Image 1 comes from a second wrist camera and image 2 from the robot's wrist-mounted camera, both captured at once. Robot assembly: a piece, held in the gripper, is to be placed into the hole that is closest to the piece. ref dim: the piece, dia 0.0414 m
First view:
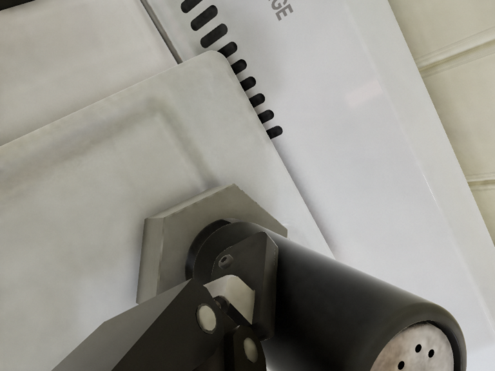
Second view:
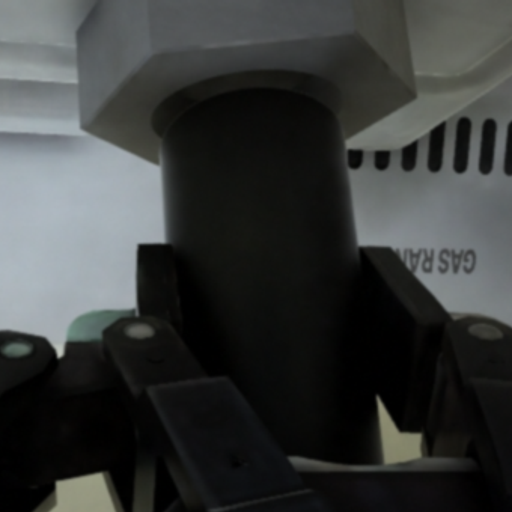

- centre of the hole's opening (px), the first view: (229, 266)
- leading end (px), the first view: (236, 266)
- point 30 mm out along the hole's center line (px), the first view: (268, 272)
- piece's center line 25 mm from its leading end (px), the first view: (263, 286)
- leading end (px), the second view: (249, 142)
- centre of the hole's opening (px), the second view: (246, 115)
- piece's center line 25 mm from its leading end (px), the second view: (258, 238)
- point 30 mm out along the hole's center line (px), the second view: (258, 242)
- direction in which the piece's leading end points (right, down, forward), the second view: [-0.01, -0.89, 0.46]
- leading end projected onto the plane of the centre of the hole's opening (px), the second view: (247, 115)
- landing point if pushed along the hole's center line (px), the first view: (229, 265)

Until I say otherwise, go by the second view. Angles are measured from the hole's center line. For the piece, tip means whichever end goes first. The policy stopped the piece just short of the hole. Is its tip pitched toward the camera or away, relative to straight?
Its tip is pitched away from the camera.

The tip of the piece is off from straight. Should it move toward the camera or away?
toward

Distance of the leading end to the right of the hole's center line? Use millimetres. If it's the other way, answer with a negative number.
0.3

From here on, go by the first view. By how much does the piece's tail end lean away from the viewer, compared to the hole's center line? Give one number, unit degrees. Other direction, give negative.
-4
